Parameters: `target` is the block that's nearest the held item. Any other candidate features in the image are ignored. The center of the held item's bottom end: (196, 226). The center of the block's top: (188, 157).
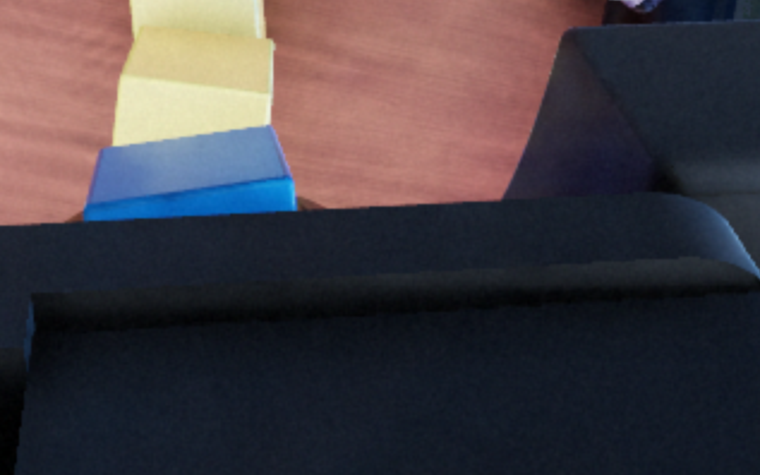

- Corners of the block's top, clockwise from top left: (116, 74), (273, 91), (260, 239), (103, 221)
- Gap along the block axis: 29.2 mm
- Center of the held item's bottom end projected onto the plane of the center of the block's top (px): (207, 141)
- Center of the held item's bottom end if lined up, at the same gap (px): (172, 243)
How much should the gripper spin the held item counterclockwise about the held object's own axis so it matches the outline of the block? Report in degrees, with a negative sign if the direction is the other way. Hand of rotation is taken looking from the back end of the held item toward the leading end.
-12
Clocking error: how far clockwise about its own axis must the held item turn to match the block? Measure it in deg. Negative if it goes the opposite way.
+12
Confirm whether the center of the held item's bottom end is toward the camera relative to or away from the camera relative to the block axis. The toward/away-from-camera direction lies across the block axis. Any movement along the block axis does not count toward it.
Toward
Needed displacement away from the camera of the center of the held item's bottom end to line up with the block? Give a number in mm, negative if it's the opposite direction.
+3.7
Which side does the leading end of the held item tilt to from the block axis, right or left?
Left
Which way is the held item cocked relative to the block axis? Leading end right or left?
Left
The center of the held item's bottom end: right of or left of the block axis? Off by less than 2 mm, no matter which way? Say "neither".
Right
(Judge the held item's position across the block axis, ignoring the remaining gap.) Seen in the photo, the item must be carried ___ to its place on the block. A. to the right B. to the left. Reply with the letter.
B
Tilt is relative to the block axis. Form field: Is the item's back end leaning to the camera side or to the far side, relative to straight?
The back end leans 12° to the camera side.
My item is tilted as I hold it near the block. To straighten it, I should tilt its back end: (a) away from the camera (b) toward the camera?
a
